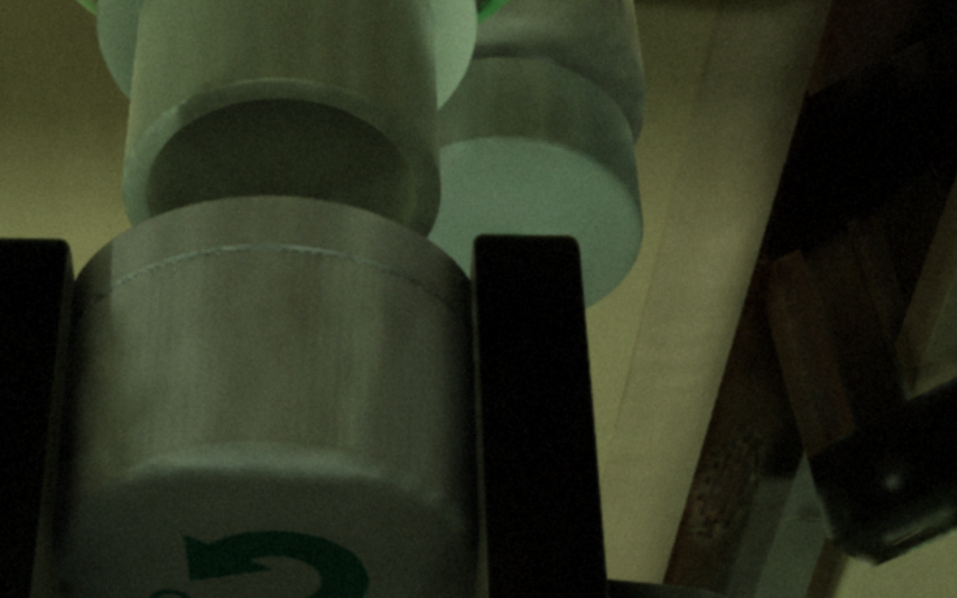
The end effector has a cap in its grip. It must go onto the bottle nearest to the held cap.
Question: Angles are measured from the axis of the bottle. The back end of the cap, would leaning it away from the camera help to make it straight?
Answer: No

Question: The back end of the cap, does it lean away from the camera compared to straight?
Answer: Yes

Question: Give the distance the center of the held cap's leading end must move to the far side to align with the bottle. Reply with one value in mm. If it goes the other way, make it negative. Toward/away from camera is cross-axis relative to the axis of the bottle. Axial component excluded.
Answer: 2

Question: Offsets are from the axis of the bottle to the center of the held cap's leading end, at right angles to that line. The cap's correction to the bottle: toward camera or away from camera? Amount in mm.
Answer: Away from camera, 2 mm.

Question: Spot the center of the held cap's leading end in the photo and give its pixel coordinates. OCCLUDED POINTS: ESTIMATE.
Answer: [274, 328]

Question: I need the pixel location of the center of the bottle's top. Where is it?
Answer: [280, 198]

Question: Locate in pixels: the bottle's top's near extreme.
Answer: [284, 79]

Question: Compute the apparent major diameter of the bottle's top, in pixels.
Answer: 321 px

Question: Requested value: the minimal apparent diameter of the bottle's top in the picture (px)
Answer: 224 px

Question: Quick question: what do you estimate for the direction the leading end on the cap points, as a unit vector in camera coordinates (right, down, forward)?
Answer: [0.04, -0.73, 0.68]

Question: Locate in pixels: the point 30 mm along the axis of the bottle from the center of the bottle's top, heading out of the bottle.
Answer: [271, 510]

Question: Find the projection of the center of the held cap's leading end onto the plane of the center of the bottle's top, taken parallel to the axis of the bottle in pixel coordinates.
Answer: [278, 183]

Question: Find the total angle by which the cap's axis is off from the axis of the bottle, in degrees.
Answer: 4.2 degrees
